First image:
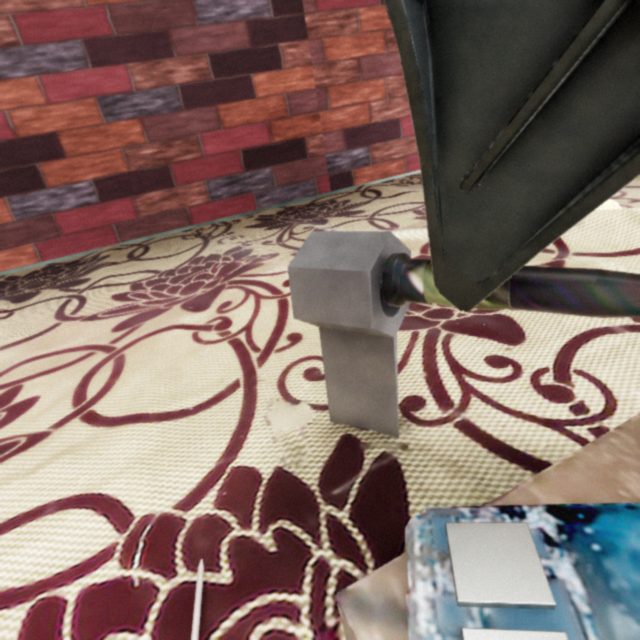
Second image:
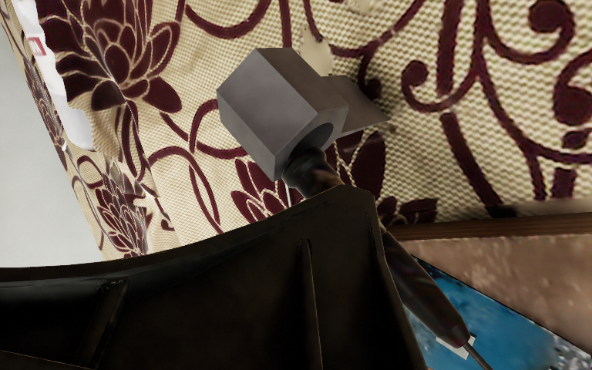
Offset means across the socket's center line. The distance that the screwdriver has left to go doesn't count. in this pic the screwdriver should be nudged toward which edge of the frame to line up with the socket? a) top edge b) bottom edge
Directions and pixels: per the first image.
b
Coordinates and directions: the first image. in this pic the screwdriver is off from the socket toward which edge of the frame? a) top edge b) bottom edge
a
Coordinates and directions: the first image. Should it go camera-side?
No.
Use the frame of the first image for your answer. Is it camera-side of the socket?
Yes.
